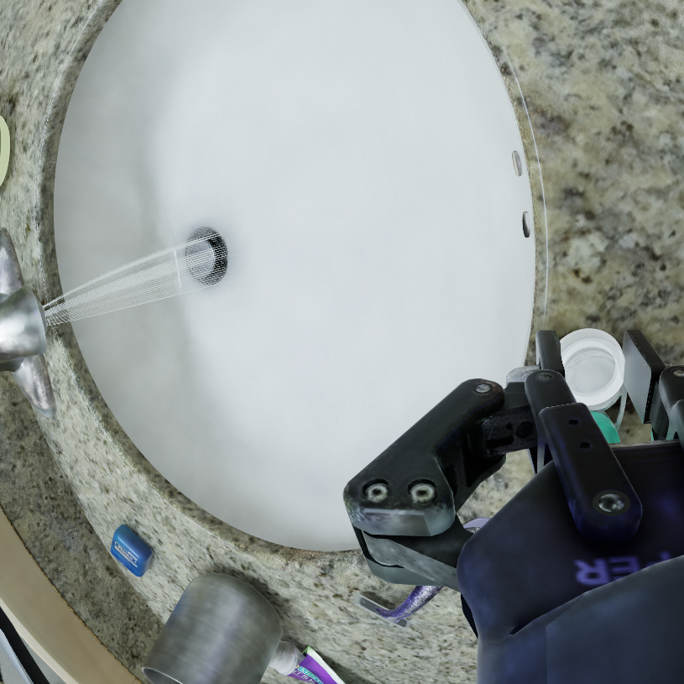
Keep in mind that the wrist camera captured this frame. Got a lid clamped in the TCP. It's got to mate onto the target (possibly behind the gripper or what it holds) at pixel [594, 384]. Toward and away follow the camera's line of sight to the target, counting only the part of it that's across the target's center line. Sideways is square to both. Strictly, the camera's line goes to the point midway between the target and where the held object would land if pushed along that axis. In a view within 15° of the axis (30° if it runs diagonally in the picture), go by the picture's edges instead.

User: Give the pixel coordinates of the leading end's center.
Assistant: (586, 364)
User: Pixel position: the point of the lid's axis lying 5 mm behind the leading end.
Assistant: (588, 369)
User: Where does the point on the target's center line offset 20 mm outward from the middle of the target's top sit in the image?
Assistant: (603, 404)
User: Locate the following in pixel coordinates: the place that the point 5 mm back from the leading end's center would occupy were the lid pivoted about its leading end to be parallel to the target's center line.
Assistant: (588, 369)
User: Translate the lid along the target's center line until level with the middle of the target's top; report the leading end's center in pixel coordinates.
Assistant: (584, 358)
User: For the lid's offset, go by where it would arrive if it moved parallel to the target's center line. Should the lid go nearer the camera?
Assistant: No
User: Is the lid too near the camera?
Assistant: Yes
